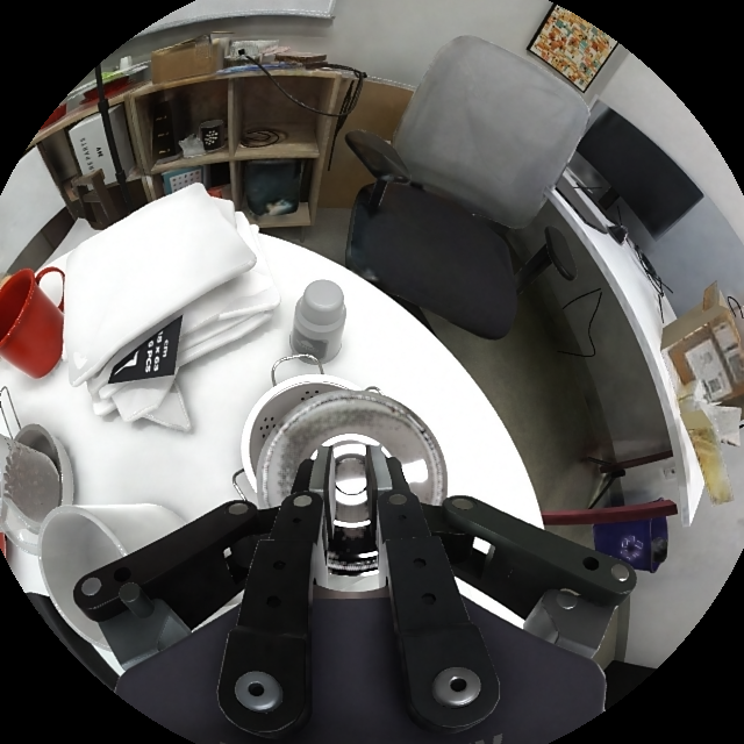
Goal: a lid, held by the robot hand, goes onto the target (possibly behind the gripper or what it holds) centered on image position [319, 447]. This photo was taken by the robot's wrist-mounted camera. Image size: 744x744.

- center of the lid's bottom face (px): [351, 480]
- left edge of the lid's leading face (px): [256, 475]
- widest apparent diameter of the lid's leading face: 191 px
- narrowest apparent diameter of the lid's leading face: 185 px
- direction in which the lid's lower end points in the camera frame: [-0.06, 0.45, 0.89]
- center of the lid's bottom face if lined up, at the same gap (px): [326, 437]
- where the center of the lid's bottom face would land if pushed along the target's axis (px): [339, 481]

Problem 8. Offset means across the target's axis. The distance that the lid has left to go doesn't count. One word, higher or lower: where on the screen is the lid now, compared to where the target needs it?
lower

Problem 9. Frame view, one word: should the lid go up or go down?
up

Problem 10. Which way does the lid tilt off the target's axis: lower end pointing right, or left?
right

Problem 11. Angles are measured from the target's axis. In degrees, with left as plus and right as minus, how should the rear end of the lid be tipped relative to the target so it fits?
-11°

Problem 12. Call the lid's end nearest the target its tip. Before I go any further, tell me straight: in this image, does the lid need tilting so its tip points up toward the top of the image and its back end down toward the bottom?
Yes

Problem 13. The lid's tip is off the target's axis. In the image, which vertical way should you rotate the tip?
Up
